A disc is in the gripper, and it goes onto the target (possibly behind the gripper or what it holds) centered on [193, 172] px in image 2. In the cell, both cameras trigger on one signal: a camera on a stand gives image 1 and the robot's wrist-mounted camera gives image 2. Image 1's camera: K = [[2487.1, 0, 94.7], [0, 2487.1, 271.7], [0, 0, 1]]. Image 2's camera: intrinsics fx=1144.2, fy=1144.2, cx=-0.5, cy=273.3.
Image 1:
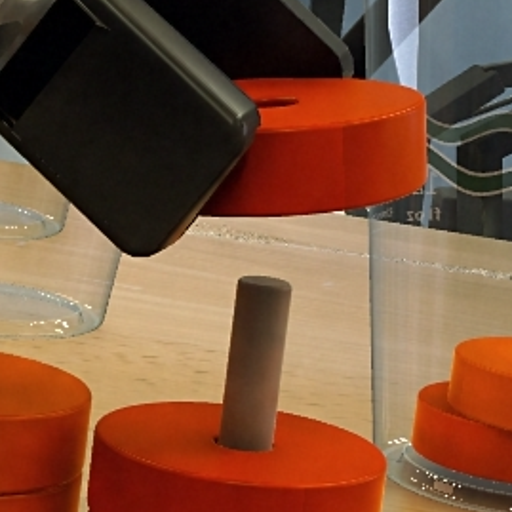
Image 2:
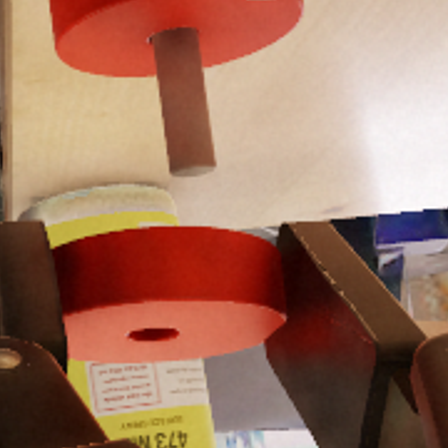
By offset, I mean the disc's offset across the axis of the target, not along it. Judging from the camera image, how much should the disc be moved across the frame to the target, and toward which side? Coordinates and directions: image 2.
8 mm toward the right
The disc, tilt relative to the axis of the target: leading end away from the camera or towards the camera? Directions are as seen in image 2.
Away
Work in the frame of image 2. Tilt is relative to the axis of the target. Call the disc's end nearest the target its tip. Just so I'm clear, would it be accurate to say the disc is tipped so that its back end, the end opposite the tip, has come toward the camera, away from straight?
Yes
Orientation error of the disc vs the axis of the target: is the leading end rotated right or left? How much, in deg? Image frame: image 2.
3° right
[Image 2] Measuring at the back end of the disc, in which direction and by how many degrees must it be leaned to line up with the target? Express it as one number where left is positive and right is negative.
-3°
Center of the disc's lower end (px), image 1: (271, 186)
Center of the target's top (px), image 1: (265, 280)
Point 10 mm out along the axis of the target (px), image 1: (275, 201)
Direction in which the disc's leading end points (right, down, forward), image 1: [0.05, 0.97, 0.23]
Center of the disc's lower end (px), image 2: (151, 267)
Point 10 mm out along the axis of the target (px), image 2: (202, 239)
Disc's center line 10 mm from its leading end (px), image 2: (156, 333)
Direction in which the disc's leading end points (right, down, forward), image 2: [-0.03, -0.95, 0.30]
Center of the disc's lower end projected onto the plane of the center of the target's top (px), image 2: (140, 180)
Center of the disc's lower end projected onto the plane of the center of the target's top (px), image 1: (258, 292)
